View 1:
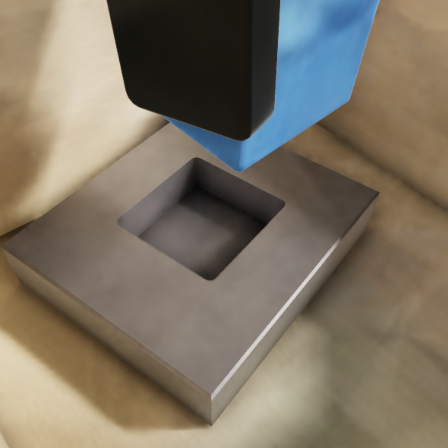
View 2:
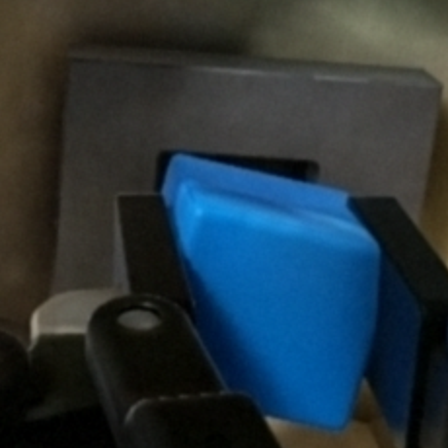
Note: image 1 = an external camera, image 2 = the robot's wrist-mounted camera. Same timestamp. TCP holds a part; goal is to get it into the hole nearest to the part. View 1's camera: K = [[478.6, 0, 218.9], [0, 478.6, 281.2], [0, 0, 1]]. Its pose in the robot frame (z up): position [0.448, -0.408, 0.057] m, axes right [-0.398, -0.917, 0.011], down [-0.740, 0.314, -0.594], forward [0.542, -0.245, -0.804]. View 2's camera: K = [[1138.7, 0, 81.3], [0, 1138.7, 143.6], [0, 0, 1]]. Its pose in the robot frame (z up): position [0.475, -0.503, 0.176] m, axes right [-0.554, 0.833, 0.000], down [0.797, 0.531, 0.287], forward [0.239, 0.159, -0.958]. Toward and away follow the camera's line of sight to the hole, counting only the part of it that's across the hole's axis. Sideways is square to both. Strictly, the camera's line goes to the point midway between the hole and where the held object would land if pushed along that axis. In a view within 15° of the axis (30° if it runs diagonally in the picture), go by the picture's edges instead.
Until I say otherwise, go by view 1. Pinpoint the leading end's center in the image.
(241, 100)

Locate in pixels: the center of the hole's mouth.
(202, 212)

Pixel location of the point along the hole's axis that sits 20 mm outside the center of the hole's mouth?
(200, 142)

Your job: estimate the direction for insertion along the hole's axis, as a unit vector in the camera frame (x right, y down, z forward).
[-0.01, 0.59, 0.80]

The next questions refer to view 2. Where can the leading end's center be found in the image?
(238, 252)

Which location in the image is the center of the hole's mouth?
(230, 227)

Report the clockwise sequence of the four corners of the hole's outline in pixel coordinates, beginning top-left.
(157, 149), (320, 160), (300, 302), (143, 291)

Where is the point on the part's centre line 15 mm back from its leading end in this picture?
(254, 286)

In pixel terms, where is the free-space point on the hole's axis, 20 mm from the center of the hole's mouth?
(245, 269)

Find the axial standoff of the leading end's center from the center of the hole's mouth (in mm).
30.6

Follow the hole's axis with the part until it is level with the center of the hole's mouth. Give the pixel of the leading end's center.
(216, 190)

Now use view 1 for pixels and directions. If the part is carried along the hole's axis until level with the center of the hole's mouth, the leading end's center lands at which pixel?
(235, 217)

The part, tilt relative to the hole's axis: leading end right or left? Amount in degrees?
1 degree left

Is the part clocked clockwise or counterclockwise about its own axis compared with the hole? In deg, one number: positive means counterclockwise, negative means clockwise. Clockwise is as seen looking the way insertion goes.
-9

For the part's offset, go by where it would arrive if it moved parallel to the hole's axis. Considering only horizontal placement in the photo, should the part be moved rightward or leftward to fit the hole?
It should be moved leftward.

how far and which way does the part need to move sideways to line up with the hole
7.8 mm left

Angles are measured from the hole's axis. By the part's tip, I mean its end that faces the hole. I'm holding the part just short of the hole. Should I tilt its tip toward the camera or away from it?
Toward the camera.

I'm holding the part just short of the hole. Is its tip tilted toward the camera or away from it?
Away from the camera.

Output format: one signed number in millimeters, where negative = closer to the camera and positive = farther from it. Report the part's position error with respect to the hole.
-1.5

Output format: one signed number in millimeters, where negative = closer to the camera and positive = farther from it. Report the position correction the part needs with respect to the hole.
1.5
